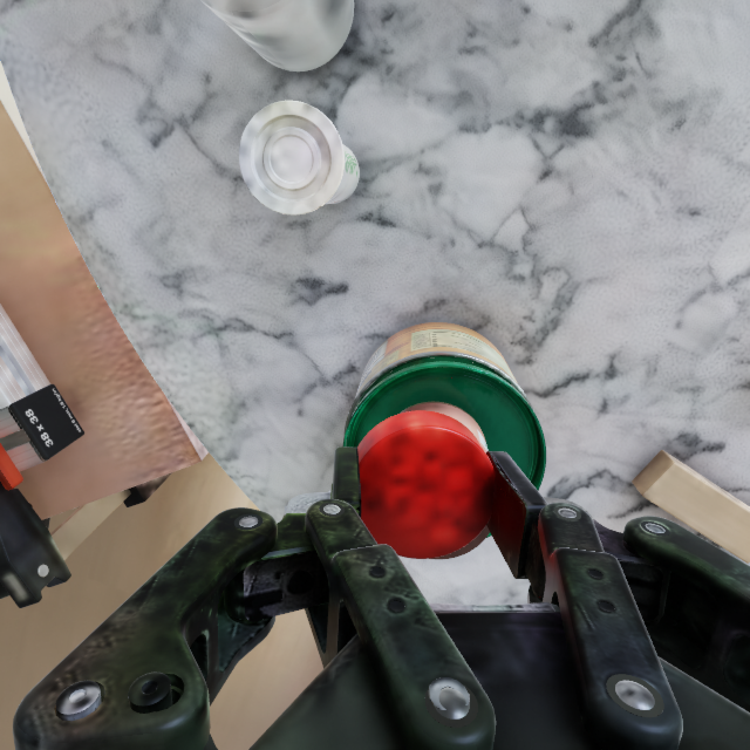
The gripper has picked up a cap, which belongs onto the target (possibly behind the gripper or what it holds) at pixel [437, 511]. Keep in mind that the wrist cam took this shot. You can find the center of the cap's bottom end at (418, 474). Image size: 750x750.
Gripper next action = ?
Tilt the cap's rear end 7° left and 3° farther from the camera, pivoting on its leading end. Move the cap 5.6 mm right and 17.2 mm farther from the camera. Then slide it straight on.
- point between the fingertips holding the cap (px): (417, 473)
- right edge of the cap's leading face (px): (486, 469)
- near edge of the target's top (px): (435, 458)
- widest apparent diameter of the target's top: 117 px
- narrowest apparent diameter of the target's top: 101 px
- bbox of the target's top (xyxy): [379, 458, 495, 560]
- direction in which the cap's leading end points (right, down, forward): [-0.05, -0.26, 0.96]
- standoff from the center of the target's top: 5.8 mm
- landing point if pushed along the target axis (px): (418, 466)
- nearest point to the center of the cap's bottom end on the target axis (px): (437, 520)
